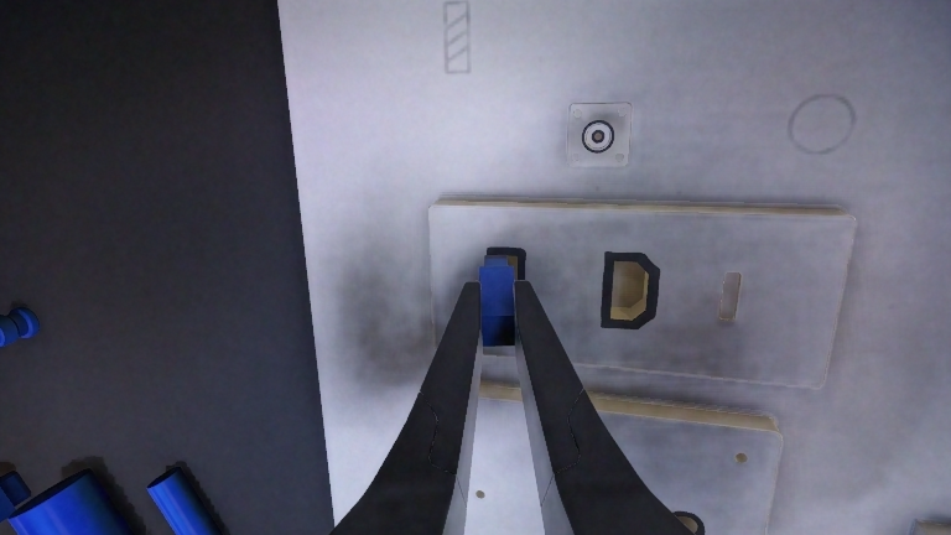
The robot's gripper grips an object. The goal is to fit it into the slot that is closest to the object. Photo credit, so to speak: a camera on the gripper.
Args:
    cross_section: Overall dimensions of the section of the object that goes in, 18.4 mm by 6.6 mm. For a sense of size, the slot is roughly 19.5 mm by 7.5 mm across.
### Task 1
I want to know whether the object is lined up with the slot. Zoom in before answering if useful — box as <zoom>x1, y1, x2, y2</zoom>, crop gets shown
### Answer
<zoom>410, 200, 580, 370</zoom>
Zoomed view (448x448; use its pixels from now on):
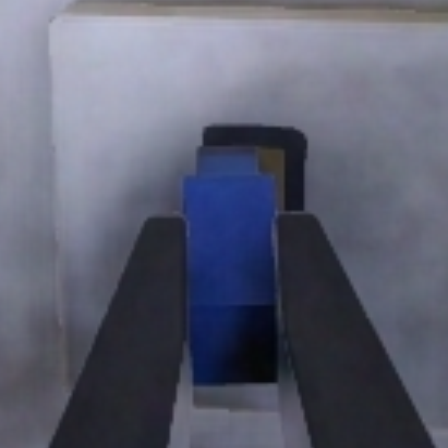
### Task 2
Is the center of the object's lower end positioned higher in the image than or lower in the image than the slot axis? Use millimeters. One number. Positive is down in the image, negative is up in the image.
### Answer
-2.1
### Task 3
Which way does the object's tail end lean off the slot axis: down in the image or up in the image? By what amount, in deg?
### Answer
12° down
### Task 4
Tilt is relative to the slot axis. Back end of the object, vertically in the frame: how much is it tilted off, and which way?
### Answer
12°, down
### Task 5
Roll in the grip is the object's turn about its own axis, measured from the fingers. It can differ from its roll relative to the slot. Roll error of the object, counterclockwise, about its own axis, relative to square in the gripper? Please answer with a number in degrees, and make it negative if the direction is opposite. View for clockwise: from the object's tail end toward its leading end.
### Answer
0
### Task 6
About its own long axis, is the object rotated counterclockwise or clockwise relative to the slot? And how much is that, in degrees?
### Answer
0°
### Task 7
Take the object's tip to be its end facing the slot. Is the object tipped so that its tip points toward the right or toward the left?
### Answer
Its tip points toward the left.
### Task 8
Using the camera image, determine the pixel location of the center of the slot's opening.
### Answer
(253, 225)
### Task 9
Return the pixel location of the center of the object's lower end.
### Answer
(228, 215)
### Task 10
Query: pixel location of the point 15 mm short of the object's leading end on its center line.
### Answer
(232, 286)
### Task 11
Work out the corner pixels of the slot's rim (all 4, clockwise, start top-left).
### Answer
(222, 144), (285, 148), (283, 304), (222, 299)
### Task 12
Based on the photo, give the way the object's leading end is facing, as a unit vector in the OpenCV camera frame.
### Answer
[0.01, -0.48, 0.88]
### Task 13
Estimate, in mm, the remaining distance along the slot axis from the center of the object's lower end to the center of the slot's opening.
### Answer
3.3 mm
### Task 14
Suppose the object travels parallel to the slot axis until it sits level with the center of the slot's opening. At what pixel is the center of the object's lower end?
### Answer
(233, 207)
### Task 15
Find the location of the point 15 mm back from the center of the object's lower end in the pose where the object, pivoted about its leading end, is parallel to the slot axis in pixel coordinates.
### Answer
(199, 257)
